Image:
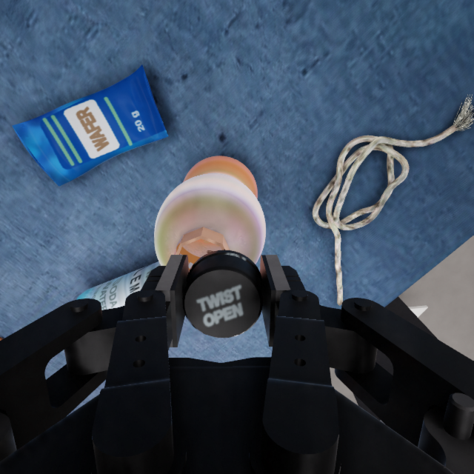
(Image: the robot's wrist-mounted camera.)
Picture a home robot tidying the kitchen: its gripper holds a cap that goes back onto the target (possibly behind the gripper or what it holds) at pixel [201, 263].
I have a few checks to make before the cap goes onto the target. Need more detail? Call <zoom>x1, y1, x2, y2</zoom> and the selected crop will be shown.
<zoom>170, 200, 330, 360</zoom>
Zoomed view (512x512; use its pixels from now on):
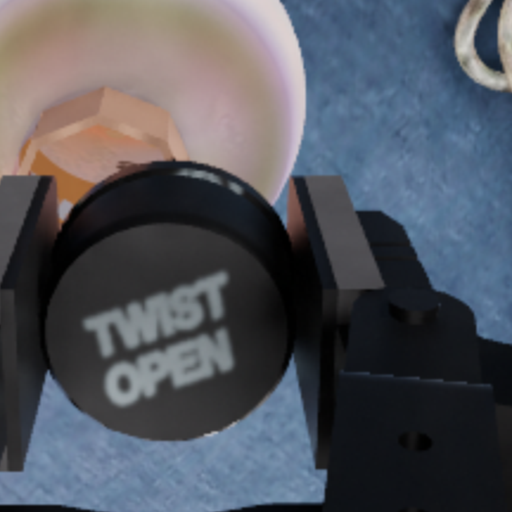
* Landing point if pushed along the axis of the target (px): [175, 226]
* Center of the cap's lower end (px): [173, 275]
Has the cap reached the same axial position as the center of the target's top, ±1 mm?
No
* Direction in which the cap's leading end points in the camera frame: [-0.02, -0.30, 0.95]
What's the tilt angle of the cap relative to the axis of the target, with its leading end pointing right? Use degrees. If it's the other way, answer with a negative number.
0
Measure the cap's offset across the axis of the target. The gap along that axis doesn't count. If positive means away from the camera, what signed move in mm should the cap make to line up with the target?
-2.3 mm
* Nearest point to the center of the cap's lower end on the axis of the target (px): [90, 250]
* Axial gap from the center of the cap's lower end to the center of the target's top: 16.2 mm
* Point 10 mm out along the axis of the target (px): [94, 231]
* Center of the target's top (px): [100, 203]
